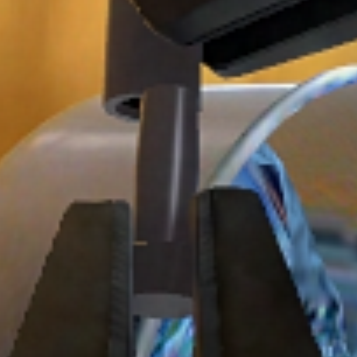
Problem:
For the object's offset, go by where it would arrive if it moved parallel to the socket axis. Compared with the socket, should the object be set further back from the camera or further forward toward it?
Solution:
Further back
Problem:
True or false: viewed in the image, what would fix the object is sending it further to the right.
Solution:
False
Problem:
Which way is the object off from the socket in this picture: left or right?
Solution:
right
